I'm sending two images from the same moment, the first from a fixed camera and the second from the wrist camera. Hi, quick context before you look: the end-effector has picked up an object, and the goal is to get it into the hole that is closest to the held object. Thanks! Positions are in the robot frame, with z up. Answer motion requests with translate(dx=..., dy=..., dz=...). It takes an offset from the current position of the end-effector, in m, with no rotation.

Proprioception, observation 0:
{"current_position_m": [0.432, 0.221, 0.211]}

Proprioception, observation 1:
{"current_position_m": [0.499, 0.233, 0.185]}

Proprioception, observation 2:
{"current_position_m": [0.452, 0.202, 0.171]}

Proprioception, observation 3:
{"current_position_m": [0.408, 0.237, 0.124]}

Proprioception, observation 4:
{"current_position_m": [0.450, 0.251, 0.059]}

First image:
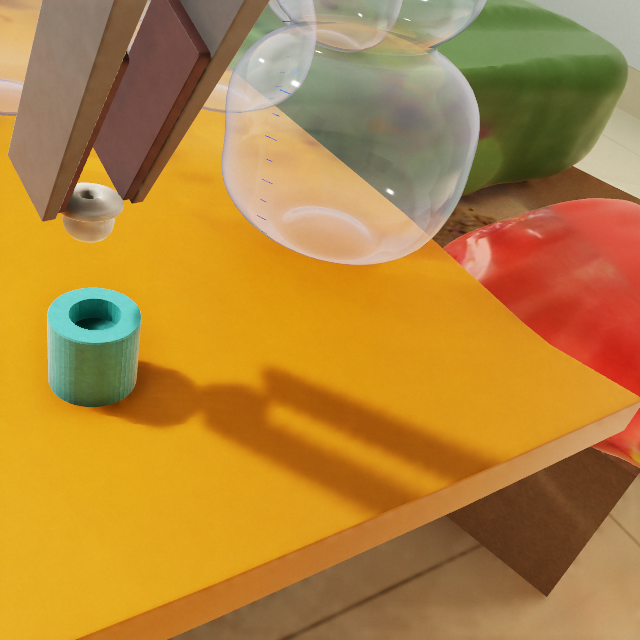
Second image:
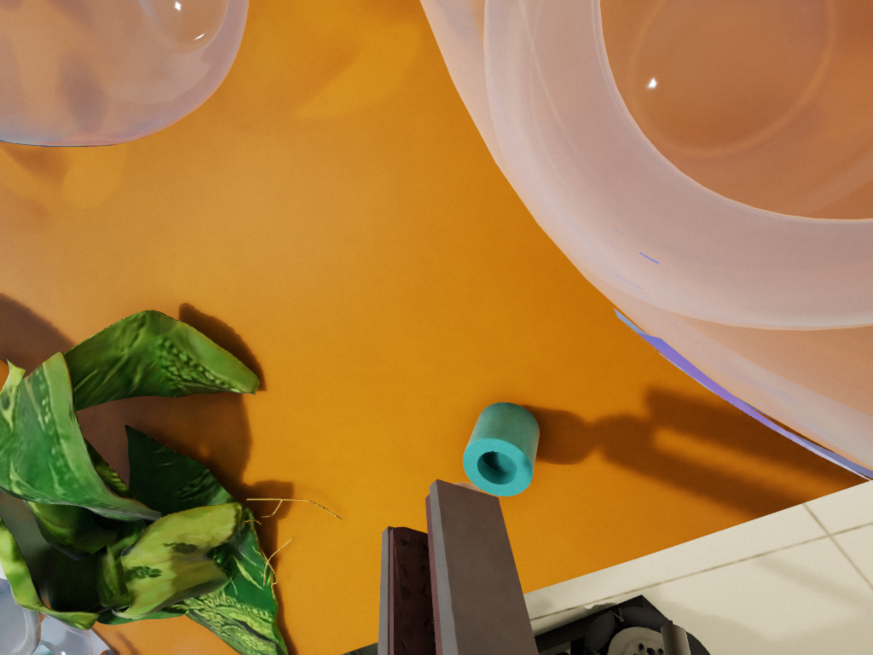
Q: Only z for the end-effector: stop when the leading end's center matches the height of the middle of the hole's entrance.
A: translate(dx=0.000, dy=0.000, dz=-0.022)
